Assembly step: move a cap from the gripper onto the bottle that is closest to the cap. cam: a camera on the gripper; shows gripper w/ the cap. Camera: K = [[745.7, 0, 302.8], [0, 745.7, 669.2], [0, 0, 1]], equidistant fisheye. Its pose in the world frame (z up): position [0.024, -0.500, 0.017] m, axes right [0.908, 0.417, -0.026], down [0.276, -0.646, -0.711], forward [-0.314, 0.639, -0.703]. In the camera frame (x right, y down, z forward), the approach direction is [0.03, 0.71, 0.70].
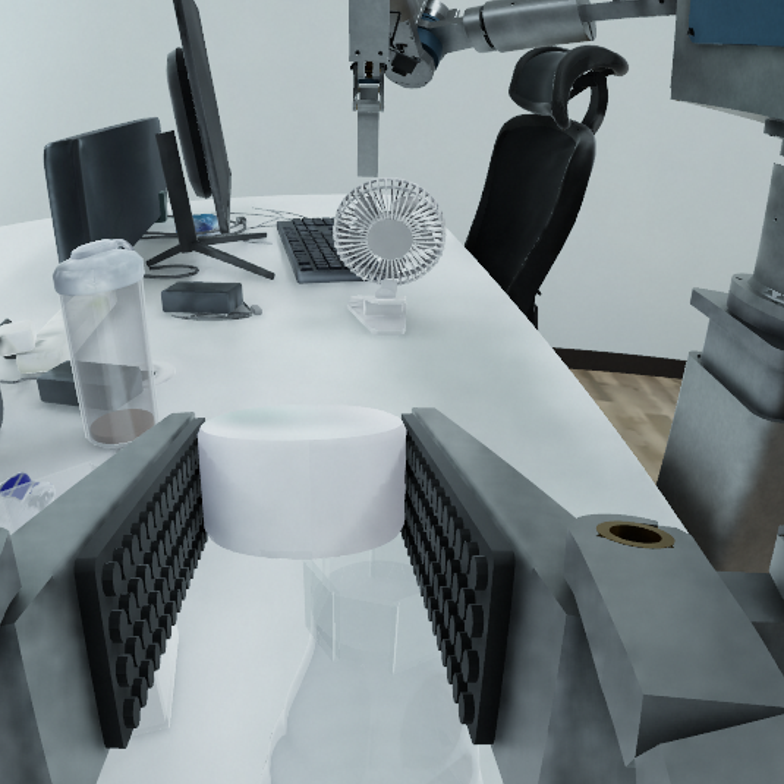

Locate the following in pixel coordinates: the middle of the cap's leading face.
(304, 529)
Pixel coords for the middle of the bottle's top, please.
(383, 555)
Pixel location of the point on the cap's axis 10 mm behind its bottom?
(302, 471)
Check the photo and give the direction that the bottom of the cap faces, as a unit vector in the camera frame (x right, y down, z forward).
[0.02, 0.88, 0.48]
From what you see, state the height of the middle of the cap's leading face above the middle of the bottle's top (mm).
5.8
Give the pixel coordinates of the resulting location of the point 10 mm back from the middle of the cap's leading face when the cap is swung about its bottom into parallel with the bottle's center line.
(302, 478)
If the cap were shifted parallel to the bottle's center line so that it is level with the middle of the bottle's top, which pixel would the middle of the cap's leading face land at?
(305, 557)
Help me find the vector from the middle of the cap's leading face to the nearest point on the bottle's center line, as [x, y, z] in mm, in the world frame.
[12.1, 6.0, 0.0]
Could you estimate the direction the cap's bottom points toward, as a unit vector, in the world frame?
[0.11, -0.25, -0.96]
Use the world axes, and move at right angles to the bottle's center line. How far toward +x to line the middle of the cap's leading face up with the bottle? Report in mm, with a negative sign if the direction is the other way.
12.1
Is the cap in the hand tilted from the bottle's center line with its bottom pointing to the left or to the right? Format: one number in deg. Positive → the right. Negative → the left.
1
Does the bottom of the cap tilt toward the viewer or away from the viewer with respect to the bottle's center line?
toward
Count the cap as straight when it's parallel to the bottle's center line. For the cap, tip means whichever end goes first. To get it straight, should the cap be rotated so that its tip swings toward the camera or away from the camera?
Away from the camera
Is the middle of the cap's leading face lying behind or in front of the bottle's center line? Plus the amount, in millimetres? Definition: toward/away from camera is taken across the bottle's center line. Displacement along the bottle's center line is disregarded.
1.0 mm in front
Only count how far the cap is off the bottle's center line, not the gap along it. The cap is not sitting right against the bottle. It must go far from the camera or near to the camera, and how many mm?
Far from the camera, by 1.0 mm.
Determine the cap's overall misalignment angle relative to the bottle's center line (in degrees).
16
